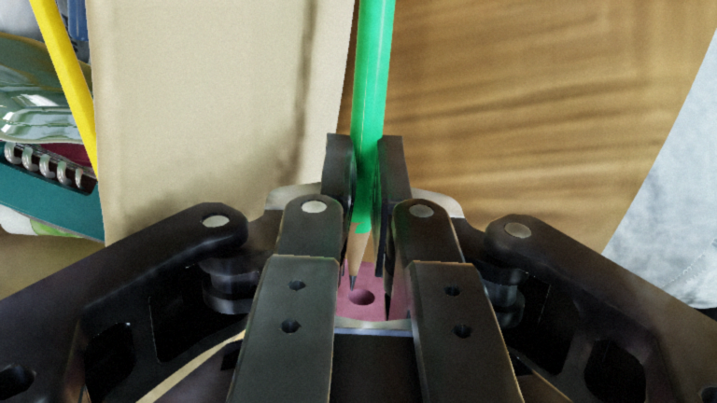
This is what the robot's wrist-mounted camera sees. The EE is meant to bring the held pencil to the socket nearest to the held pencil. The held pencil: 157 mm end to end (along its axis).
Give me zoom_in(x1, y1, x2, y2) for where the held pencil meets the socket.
zoom_in(300, 230, 420, 350)
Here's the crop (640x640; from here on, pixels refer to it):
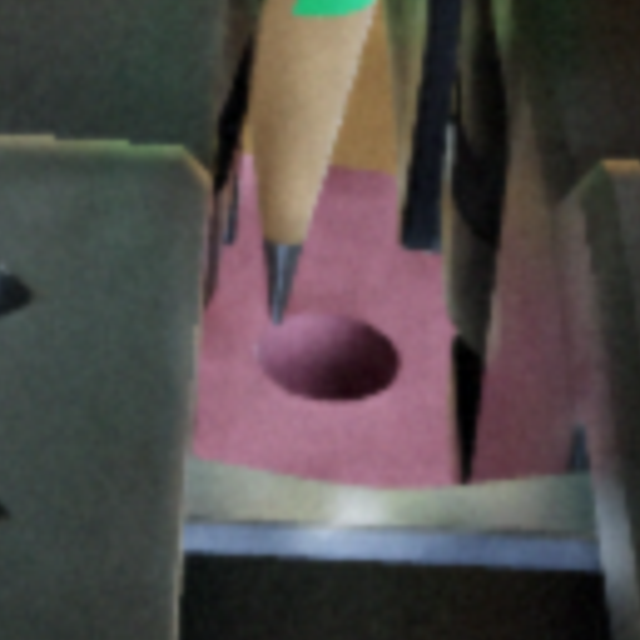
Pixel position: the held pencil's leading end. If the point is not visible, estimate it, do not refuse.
[276, 323]
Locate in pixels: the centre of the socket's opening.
[327, 356]
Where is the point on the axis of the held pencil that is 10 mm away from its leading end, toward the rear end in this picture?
[289, 170]
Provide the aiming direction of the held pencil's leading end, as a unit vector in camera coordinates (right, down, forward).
[-0.08, 0.92, 0.40]
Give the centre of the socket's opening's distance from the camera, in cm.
17.4 cm
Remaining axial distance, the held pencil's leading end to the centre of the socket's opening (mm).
2.0 mm
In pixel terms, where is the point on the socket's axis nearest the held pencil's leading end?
[330, 328]
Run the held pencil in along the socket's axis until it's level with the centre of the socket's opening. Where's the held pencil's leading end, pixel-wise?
[273, 352]
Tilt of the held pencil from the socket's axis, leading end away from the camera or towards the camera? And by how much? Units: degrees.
4 deg towards
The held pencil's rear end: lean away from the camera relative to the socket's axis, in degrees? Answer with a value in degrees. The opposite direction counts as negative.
4
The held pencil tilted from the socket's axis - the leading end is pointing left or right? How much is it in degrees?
0 deg
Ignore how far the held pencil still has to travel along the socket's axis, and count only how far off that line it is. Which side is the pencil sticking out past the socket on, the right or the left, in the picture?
left
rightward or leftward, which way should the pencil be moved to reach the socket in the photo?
rightward
